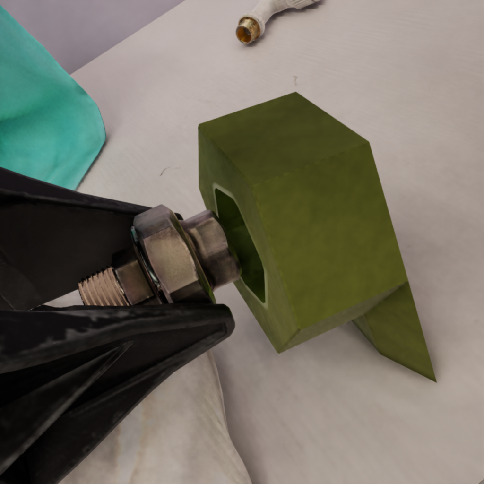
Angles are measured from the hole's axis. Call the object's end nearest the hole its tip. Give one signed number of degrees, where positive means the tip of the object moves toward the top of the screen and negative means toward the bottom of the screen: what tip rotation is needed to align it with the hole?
-4
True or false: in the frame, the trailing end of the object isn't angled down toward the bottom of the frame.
False
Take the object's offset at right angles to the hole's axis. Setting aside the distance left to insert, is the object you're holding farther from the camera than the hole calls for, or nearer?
Nearer
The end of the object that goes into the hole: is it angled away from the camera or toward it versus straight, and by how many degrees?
Toward the camera, 5°
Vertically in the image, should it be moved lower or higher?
Lower
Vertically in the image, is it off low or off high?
High
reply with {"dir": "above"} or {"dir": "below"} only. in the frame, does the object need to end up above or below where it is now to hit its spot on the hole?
{"dir": "below"}
